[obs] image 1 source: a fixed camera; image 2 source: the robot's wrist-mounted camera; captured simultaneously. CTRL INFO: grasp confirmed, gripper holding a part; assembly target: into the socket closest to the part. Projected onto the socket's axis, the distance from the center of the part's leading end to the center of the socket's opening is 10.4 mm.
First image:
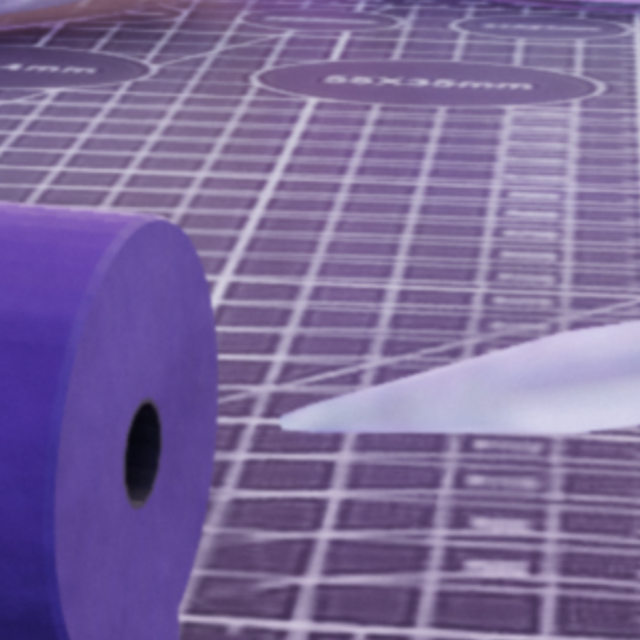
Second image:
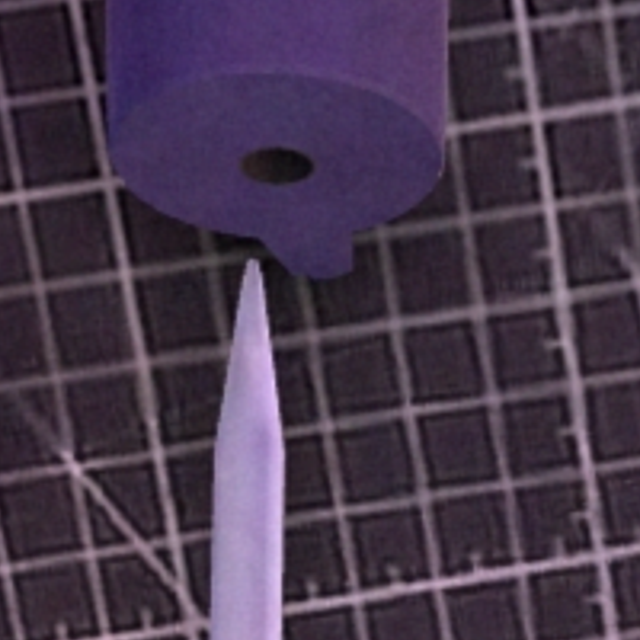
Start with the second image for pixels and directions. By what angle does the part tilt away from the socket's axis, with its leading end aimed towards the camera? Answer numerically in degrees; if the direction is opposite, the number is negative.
-14.3
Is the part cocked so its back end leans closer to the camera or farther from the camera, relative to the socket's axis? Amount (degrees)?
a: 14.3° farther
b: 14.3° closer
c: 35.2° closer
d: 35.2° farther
b
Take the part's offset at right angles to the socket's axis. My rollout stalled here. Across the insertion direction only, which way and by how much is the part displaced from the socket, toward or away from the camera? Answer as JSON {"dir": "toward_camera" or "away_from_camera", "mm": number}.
{"dir": "toward_camera", "mm": 4}
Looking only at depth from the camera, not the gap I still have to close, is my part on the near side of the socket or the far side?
It's on the near side.
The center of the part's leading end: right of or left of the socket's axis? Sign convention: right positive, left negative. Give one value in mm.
-2
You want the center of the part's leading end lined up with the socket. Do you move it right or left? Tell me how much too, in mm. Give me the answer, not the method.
Right, 2 mm
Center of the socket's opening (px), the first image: (142, 453)
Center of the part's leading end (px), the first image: (282, 422)
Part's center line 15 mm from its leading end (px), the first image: (506, 391)
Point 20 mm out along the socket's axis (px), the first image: (435, 487)
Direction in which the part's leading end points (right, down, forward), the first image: [-0.91, 0.13, 0.39]
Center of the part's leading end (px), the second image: (253, 262)
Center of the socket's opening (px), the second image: (277, 166)
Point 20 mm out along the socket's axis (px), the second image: (276, 385)
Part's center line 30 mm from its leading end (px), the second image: (247, 569)
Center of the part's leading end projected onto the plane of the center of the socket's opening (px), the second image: (253, 143)
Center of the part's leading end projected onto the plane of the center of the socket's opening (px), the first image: (130, 405)
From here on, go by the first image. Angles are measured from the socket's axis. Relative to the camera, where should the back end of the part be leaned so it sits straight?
Away from the camera
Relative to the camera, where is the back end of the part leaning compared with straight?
Toward the camera
